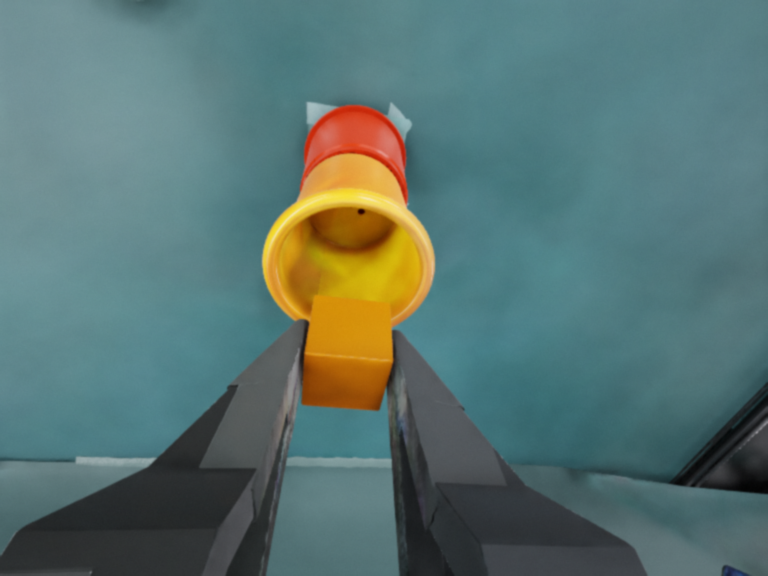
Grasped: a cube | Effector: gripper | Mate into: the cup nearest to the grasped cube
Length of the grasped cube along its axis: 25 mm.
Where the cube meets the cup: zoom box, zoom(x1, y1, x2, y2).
zoom(180, 160, 490, 470)
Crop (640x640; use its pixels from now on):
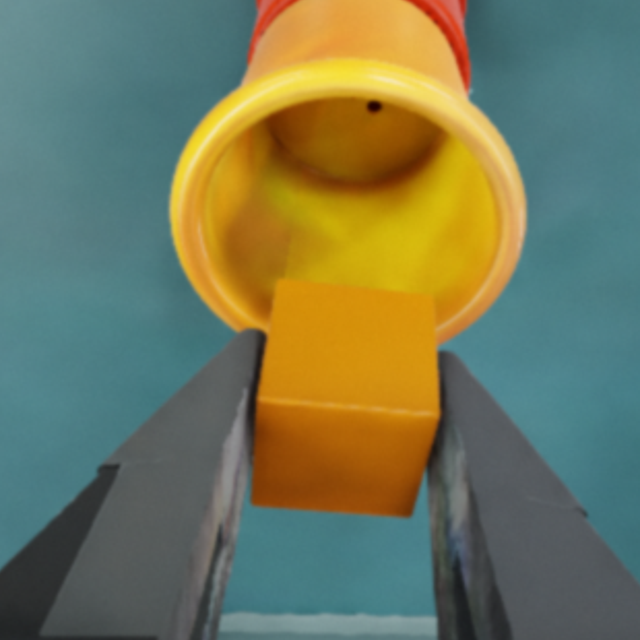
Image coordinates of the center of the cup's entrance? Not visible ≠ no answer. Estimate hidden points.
(349, 239)
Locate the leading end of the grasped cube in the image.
(348, 340)
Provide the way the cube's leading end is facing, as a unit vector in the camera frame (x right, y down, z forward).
[-0.02, -0.64, 0.77]
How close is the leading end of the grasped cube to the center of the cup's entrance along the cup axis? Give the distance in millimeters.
11 mm
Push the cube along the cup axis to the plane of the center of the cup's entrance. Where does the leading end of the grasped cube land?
(349, 299)
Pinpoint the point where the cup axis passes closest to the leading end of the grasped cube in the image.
(348, 277)
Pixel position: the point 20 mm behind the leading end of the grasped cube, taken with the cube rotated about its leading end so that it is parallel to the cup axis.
(344, 429)
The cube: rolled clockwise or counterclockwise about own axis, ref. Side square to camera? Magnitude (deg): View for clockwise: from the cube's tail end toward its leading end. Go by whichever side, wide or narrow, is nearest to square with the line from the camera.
clockwise, 3.9 degrees
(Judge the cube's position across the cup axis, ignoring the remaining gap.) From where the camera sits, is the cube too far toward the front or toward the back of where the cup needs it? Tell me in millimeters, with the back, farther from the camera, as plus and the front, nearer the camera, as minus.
+13 mm
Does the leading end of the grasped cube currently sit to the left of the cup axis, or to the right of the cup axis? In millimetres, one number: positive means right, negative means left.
0
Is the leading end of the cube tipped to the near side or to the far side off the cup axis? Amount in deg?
near side, 4.7 degrees
